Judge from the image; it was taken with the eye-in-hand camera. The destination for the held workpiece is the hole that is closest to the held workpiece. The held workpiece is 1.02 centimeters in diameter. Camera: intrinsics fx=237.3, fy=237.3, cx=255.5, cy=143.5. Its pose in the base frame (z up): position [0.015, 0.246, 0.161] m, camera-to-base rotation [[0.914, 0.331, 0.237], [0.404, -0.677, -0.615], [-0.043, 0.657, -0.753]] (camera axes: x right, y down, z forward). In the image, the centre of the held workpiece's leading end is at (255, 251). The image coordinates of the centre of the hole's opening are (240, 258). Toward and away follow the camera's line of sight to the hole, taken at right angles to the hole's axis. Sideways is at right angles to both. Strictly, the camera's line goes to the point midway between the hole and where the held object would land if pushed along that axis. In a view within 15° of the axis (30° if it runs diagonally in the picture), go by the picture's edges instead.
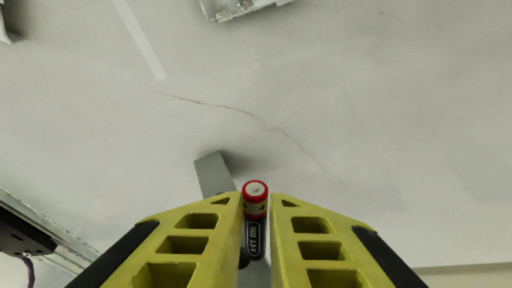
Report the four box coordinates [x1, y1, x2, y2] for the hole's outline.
[229, 247, 251, 269]
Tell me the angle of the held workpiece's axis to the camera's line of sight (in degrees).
30
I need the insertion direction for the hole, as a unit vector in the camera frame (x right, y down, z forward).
[0.25, 0.74, 0.63]
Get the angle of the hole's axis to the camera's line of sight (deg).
30
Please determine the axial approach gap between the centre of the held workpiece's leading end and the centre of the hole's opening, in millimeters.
6
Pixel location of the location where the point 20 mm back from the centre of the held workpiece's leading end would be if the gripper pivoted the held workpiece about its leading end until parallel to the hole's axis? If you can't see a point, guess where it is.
(243, 231)
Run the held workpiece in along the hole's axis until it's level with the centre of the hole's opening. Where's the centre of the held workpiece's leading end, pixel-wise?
(258, 256)
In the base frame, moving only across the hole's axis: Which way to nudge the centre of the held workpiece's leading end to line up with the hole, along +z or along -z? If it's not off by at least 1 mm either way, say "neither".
neither
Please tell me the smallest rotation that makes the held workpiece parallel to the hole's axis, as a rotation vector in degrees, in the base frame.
[5, 4, 14]
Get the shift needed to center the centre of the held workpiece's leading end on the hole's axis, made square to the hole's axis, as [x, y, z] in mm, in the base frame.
[-7.3, -5.8, -0.1]
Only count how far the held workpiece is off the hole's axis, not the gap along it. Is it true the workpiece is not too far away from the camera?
Yes
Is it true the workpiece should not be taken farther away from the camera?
No
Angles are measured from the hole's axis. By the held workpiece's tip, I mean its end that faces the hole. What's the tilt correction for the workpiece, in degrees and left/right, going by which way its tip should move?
15° right
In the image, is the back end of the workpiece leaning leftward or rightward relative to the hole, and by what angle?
Rightward, 15°
